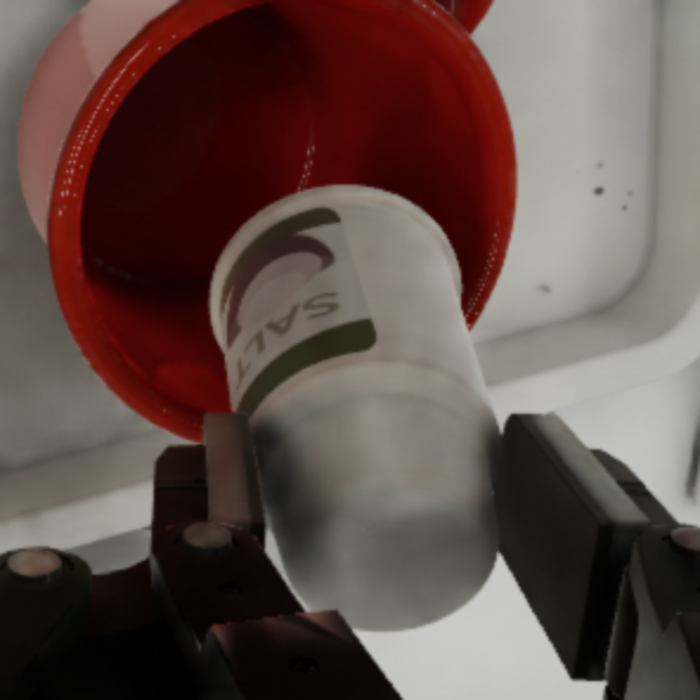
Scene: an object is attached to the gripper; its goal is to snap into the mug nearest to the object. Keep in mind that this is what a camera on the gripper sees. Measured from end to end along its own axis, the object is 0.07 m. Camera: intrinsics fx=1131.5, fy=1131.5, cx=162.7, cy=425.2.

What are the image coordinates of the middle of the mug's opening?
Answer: [297, 231]
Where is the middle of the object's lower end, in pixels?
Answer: [333, 296]
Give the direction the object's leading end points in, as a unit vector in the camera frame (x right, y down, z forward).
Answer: [0.00, -0.62, 0.78]
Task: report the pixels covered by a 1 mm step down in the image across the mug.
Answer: 5.4
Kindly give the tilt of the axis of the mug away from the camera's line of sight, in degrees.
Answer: 27°
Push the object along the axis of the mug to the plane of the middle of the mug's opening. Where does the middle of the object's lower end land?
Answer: [317, 284]
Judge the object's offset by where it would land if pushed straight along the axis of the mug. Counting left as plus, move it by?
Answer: 4.5 mm
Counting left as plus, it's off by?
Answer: -4.5 mm
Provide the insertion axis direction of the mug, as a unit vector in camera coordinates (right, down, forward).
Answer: [-0.27, -0.40, 0.88]
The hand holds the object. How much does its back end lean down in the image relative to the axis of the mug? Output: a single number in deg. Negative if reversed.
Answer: 14
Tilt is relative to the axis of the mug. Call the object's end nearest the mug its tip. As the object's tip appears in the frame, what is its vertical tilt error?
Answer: Tip tilted up
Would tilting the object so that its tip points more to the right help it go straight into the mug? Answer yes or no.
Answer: no
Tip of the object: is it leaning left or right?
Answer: Right.
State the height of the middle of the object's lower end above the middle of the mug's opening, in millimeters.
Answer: 7.7 mm
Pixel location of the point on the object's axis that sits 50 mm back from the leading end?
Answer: [373, 476]
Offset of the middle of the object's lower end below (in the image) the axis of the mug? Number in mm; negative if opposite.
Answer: 10.5
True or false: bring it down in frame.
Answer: False
